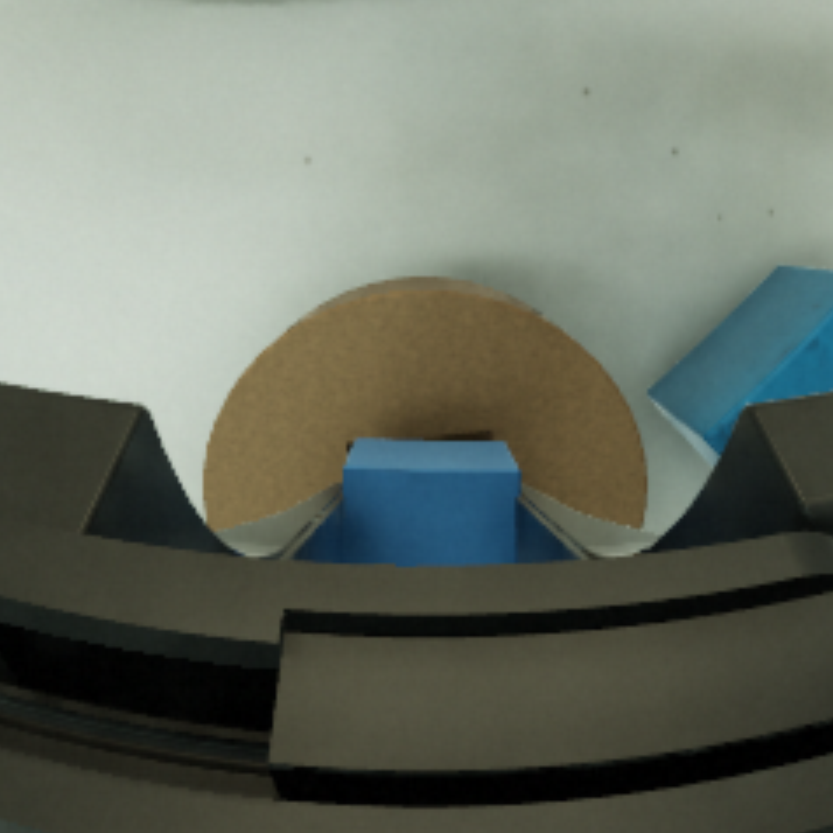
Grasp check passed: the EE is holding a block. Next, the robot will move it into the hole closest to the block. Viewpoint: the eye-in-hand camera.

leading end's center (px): [428, 508]
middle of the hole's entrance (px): [425, 502]
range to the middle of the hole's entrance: 19.3 cm
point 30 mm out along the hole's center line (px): [427, 555]
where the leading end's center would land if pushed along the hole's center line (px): [427, 489]
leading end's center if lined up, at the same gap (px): [426, 523]
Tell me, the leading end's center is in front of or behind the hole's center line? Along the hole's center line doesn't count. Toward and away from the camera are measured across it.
in front
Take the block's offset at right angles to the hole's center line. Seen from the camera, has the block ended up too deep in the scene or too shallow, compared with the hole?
Too shallow
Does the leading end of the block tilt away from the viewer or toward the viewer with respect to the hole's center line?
away
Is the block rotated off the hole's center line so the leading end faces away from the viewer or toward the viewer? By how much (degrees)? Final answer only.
away, 5 degrees
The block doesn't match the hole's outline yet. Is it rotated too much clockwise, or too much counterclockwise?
It's rotated too much clockwise.
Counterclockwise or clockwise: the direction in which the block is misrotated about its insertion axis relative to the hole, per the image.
clockwise
